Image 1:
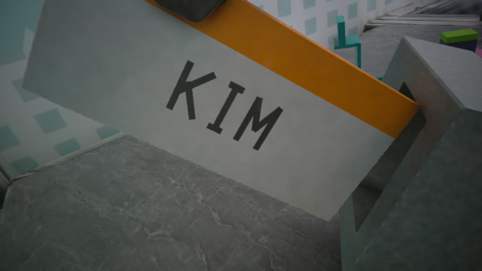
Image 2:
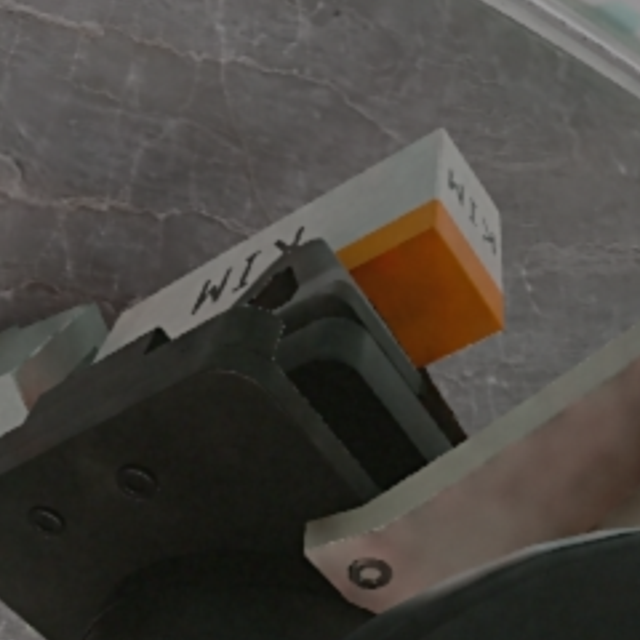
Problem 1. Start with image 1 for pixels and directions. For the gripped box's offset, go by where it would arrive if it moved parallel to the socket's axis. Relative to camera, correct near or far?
Far

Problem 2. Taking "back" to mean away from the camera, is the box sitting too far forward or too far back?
too far forward

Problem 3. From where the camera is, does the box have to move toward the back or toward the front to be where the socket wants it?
back

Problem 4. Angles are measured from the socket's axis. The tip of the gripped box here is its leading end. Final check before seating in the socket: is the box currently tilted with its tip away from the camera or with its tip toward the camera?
It is tilted with its tip 19° away from the camera.

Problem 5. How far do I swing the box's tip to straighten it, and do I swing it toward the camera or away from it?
19°, toward the camera

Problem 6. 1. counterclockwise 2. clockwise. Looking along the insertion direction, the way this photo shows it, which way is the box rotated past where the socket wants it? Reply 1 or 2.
1

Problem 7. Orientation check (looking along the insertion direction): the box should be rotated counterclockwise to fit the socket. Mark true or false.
False

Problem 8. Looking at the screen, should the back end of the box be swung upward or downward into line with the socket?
downward

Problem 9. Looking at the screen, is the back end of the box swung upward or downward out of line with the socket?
upward

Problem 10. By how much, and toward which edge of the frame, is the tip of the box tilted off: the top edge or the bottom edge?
11° toward the bottom edge
